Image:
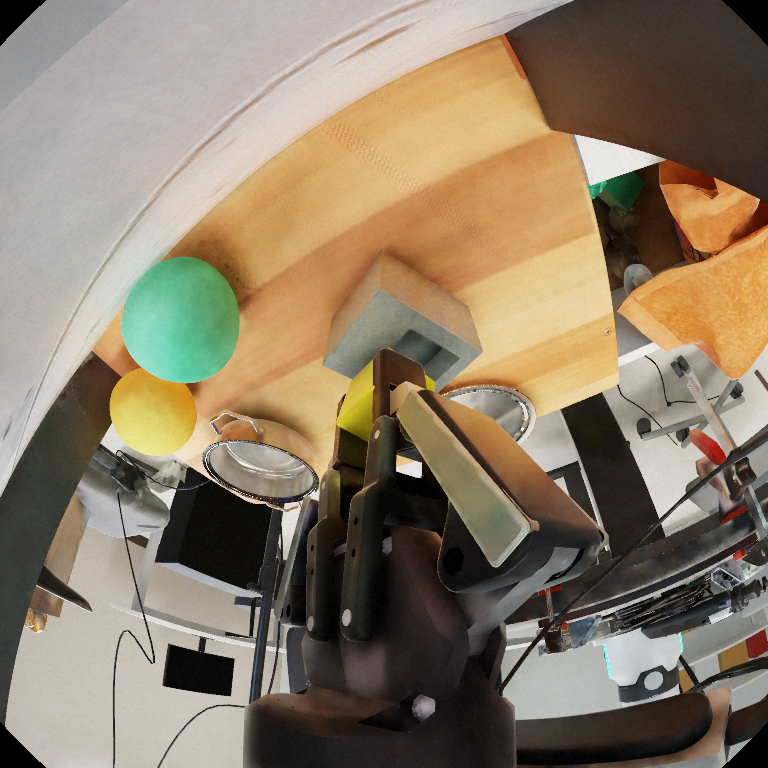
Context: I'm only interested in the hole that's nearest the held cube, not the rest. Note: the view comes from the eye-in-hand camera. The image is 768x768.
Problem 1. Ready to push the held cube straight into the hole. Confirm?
Not yet. Swing the held cube's back end 8.6 degrees right and 5.8 degrees to the far side, pivoting on its leading end. Twist it 3.2 degrees counterclockwise, as seen from its back end. Move the held cube 11.9 mm right and 2.8 mm to the near side. Then slide it straight in.
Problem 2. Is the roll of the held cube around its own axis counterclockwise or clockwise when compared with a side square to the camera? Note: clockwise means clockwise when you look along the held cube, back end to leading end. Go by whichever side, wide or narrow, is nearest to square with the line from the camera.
clockwise
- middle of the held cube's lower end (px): x=392, y=381
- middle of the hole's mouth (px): x=416, y=363
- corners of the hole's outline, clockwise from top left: x=409, y=328, x=460, y=357, x=421, y=394, x=372, y=370
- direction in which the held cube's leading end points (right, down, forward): [0.16, -0.63, 0.76]
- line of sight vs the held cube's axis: 40.1 degrees
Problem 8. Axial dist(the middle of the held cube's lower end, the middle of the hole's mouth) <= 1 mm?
no
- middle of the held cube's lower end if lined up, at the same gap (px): x=417, y=375
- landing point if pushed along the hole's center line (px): x=392, y=369
